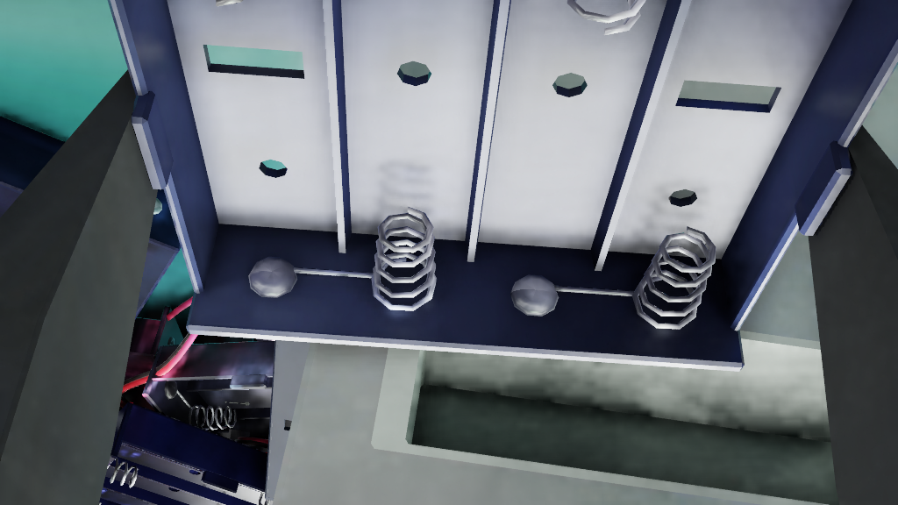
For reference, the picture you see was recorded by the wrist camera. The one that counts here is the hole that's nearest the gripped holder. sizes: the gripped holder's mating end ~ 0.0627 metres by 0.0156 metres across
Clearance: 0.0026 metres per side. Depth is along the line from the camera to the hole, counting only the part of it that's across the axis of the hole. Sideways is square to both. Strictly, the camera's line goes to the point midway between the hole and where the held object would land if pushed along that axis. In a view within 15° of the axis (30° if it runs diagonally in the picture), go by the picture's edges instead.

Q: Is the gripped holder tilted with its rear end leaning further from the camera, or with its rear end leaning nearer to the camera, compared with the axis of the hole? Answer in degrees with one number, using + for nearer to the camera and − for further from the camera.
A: -1
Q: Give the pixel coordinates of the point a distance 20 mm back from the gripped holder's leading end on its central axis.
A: (482, 194)
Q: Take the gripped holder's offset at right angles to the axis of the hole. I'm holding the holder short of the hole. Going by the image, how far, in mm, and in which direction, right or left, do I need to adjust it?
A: 29.1 mm, right
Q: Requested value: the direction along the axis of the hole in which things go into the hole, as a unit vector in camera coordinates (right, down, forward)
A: [-0.06, 0.56, 0.83]
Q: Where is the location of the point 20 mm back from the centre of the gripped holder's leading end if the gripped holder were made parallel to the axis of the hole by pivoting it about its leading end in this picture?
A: (483, 196)
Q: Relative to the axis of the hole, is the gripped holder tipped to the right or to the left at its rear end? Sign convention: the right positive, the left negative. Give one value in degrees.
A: -1
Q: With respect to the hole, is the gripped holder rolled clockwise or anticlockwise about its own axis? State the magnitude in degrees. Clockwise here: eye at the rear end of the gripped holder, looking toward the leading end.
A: 4° anticlockwise
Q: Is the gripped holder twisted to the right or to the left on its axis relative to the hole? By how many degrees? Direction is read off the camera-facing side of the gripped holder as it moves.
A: 4° right
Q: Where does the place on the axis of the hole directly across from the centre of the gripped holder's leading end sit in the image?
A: (713, 367)
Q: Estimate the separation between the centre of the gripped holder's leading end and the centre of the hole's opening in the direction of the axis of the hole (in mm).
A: 9.9
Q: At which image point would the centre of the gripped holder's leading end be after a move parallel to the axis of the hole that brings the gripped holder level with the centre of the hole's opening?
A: (461, 338)
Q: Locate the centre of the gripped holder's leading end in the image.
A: (468, 298)
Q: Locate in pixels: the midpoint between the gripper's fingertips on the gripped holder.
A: (491, 74)
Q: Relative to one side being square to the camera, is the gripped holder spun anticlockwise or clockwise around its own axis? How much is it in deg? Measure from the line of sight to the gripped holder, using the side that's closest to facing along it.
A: 4° anticlockwise
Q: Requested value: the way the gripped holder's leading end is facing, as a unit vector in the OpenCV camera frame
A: [-0.06, 0.57, 0.82]
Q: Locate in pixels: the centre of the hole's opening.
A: (690, 404)
